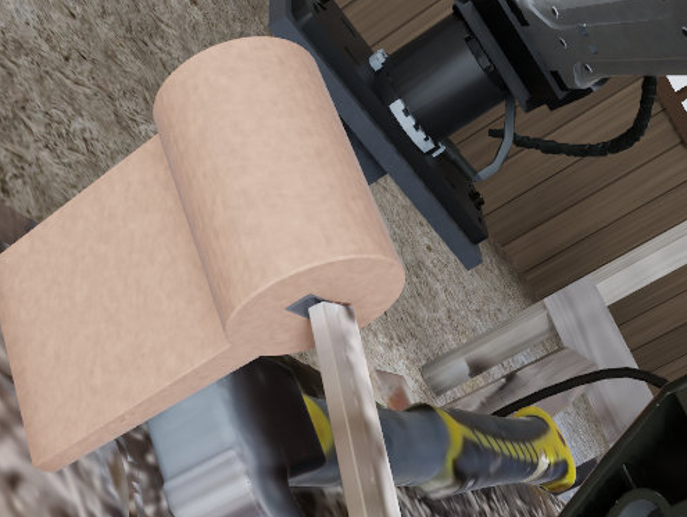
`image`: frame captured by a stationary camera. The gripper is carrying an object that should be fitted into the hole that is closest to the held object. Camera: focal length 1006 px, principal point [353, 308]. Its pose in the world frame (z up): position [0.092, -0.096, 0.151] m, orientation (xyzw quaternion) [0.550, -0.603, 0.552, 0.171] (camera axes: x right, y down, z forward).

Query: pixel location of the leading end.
[330, 305]

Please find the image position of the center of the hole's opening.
[317, 309]

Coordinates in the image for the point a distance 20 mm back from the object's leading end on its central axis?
[351, 402]

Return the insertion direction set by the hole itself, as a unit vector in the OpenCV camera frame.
[-0.34, -0.85, 0.40]

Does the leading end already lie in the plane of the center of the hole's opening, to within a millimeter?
yes

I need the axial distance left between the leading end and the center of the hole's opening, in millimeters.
0.5

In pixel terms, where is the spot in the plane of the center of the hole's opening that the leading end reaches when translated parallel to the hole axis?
[329, 303]

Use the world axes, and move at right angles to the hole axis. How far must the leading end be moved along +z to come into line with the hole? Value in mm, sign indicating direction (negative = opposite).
-2.8

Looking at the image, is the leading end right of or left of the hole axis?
right

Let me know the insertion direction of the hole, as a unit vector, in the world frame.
[1.00, 0.00, 0.00]

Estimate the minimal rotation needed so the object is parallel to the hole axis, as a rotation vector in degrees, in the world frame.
[0, 10, -1]

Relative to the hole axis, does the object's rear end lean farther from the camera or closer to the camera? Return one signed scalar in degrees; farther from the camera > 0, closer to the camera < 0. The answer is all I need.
4.6

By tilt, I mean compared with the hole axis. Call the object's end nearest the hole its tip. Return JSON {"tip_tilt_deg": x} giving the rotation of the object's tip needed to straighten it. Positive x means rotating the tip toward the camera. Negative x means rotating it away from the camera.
{"tip_tilt_deg": -4.6}

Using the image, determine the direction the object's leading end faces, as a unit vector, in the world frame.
[0.99, 0.01, 0.17]

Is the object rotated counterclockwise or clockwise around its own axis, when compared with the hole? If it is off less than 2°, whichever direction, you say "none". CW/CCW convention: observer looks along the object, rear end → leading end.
counterclockwise

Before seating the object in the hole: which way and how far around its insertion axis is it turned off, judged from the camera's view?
counterclockwise 7.5°
